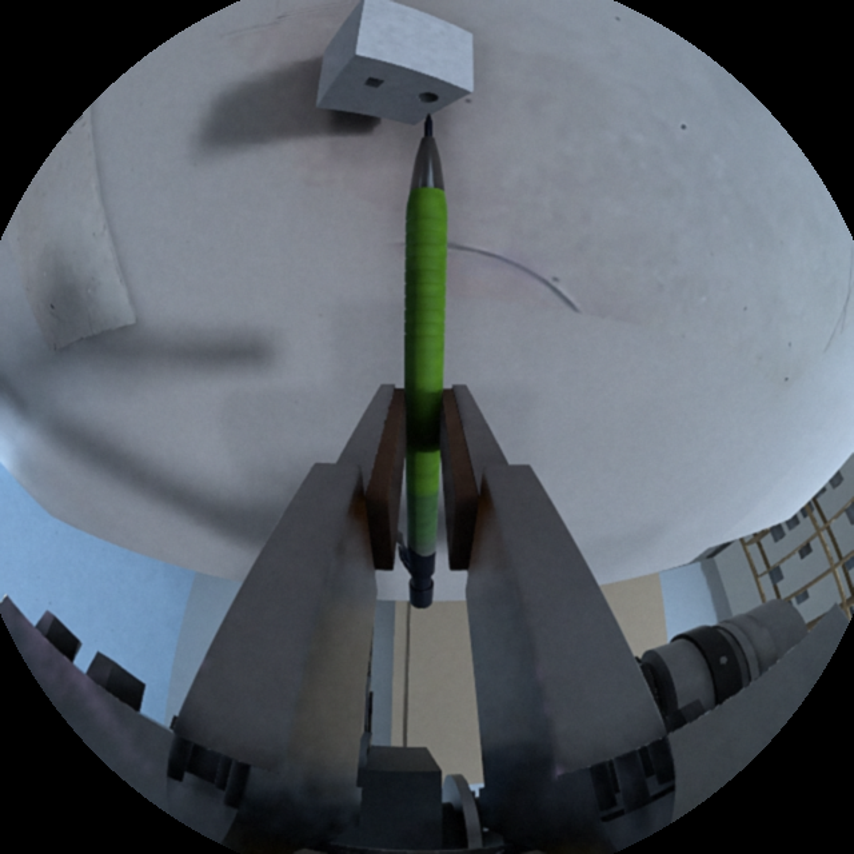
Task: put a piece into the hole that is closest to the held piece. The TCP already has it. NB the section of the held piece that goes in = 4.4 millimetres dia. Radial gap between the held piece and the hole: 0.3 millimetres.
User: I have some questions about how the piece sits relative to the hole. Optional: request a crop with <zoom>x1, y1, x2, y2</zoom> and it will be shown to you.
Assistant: <zoom>360, 70, 500, 210</zoom>
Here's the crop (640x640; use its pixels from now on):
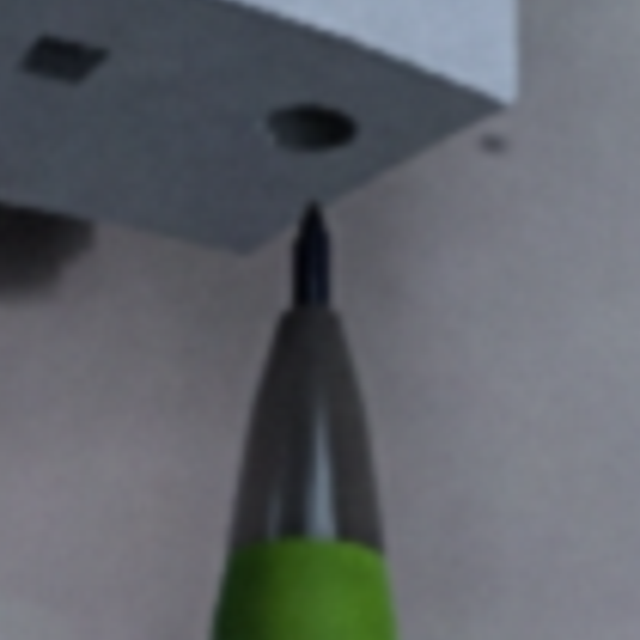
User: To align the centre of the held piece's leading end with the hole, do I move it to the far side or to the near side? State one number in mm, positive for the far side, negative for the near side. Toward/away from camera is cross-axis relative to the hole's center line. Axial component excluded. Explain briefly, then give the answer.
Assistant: Leading end at (313, 202), hole at (307, 129)
Gap along the axis ≈ 2.8 mm
Pushed straight in, it lands at (315, 164)
Its miss has a component of 34.9 px to the far side
Scale that way ≈ 8.77 px/mm
Offset = 34.9 / 8.77 = 4.0 mm
=> -4.0
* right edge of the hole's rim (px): (358, 130)
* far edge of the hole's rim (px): (307, 151)
